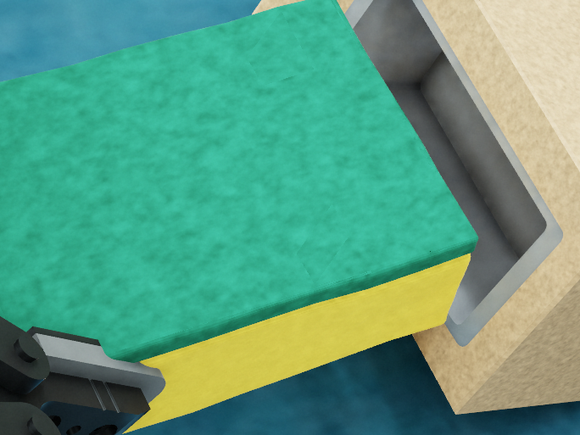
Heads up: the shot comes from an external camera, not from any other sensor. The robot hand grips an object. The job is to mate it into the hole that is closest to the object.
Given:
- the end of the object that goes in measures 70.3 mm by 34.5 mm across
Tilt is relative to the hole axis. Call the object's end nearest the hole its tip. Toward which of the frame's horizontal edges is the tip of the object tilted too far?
Toward the top edge
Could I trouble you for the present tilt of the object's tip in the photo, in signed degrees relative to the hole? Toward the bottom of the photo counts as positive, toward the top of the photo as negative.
-15°
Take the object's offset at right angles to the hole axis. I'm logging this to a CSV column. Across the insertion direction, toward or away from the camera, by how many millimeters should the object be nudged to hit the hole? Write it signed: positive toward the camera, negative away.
0.8
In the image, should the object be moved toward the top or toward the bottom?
Top
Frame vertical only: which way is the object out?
Toward the bottom
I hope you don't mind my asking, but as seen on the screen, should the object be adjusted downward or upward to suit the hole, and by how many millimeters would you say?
Upward, 1.4 mm
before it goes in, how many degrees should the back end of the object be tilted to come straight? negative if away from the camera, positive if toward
+17°
